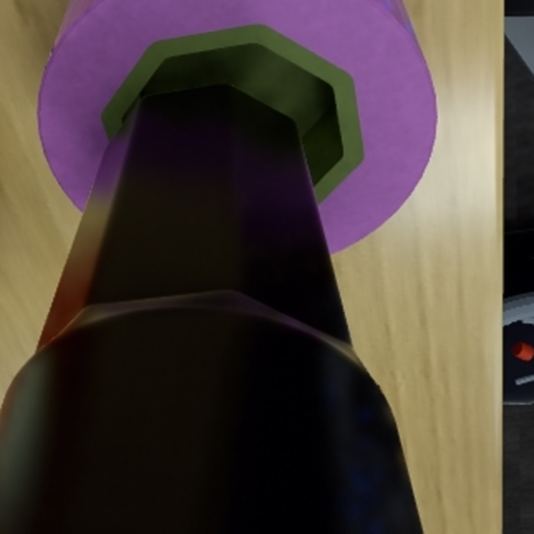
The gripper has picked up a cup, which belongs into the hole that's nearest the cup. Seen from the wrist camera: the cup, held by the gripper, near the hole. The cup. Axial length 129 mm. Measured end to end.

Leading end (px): (206, 164)
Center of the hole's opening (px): (232, 137)
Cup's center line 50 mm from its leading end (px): (200, 321)
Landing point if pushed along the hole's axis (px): (206, 156)
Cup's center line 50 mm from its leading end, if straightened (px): (198, 321)
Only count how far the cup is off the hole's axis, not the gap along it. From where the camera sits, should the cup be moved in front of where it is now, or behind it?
in front
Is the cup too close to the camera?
No.
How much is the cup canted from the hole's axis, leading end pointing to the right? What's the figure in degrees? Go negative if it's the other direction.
0
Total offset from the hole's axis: 10 mm
